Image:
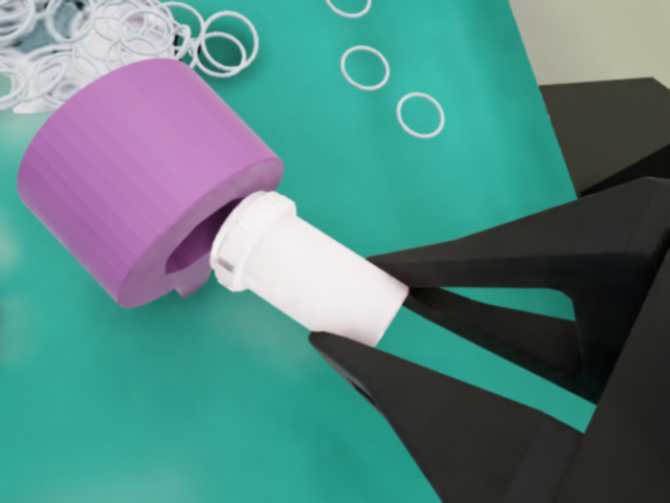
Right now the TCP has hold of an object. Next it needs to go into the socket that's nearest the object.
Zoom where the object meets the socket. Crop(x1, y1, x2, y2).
crop(140, 60, 530, 450)
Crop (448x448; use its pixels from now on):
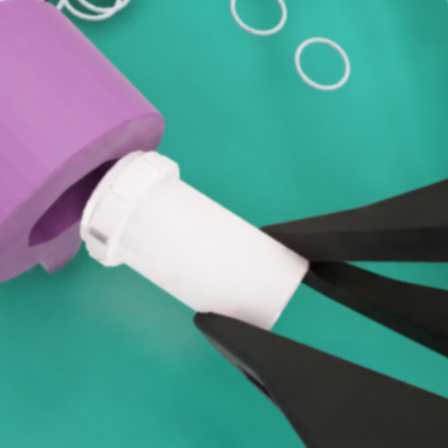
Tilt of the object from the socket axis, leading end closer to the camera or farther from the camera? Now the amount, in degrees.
farther, 8°
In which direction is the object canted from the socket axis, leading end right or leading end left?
left
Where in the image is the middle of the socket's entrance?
(78, 202)
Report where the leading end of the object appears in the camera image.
(112, 195)
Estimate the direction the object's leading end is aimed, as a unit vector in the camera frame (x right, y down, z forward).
[-0.83, -0.53, 0.14]
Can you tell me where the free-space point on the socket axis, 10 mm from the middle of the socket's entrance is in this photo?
(106, 231)
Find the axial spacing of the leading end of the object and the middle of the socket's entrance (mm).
4.1 mm
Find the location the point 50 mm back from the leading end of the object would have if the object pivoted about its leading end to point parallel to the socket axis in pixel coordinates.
(251, 339)
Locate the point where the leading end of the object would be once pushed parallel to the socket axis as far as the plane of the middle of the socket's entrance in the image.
(101, 183)
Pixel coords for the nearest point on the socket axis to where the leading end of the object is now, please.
(90, 214)
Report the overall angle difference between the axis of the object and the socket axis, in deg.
14°
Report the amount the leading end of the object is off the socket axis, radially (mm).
7.4 mm
